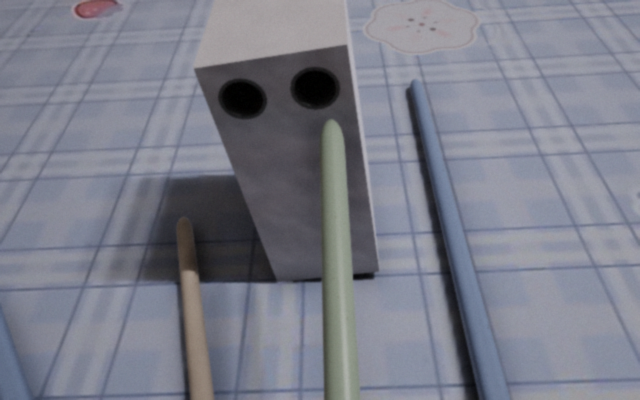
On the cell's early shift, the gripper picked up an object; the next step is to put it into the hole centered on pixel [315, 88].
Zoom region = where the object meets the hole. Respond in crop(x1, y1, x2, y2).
crop(240, 20, 450, 230)
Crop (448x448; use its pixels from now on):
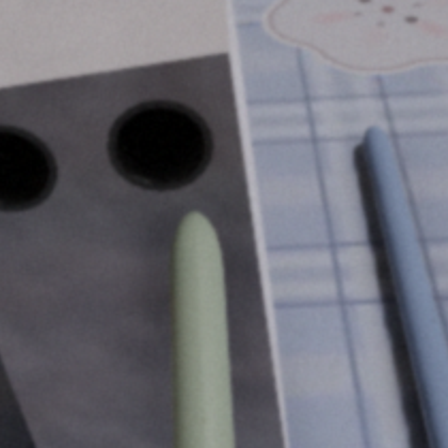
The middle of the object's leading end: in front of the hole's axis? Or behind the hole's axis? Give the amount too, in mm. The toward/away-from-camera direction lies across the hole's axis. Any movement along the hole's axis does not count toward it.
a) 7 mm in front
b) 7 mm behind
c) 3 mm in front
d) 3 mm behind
b
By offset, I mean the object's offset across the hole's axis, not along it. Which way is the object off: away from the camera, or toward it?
away
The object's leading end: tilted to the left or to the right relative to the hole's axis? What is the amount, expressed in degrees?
1° left
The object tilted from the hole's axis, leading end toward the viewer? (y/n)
Yes
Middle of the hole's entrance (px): (160, 147)
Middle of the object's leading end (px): (193, 214)
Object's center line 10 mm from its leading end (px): (197, 295)
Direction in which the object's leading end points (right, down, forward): [-0.02, -0.86, 0.51]
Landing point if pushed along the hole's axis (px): (193, 205)
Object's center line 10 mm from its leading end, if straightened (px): (196, 278)
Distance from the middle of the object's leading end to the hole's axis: 8 mm
